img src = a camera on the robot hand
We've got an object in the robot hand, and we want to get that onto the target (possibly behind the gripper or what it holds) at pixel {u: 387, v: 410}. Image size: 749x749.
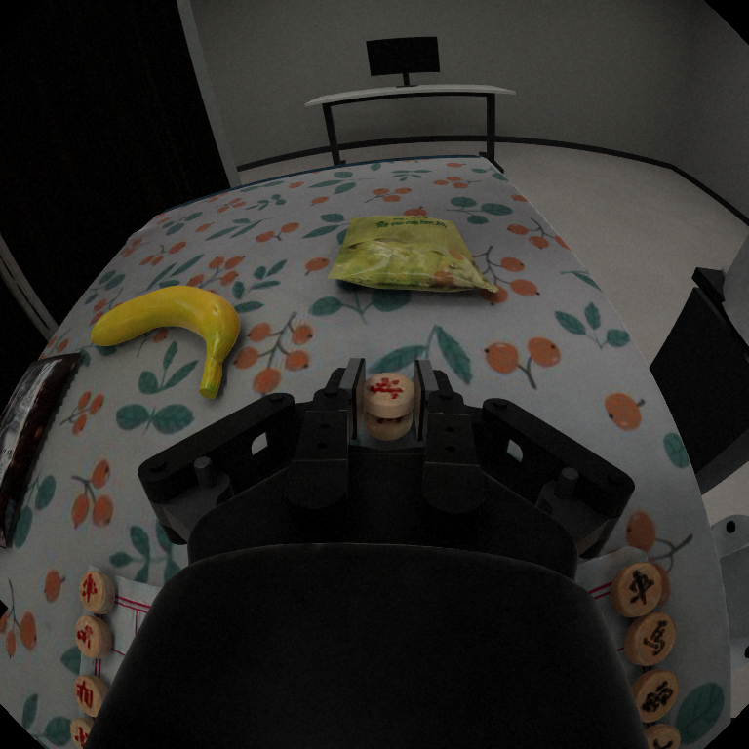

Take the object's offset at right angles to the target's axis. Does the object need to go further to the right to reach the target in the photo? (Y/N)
N

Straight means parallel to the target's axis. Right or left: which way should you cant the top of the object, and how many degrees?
Left, 8 degrees

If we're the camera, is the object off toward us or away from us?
toward us

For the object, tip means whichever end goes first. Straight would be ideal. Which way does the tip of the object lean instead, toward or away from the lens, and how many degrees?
Toward the lens, 15°
